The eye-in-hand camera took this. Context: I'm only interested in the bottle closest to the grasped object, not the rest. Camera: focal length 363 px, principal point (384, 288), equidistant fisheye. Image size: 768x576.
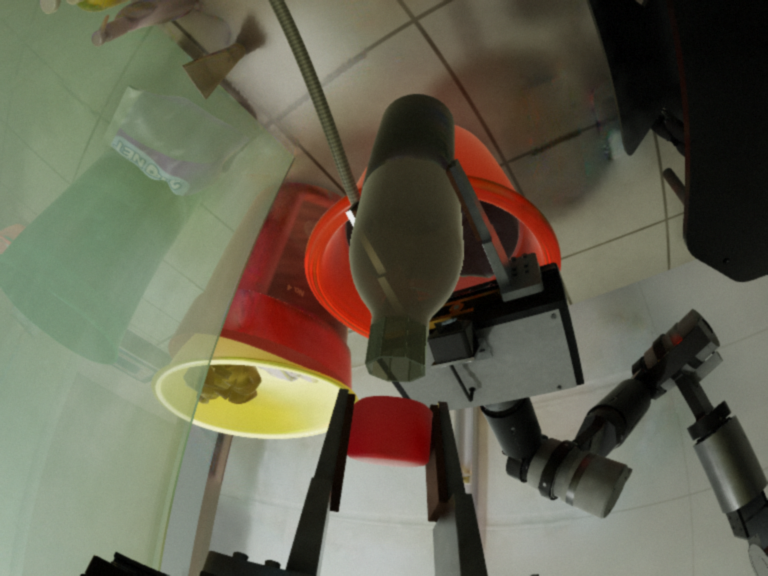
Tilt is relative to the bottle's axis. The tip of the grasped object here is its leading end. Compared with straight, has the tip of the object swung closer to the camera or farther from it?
closer
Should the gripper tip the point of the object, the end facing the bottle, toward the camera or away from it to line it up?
Away from it
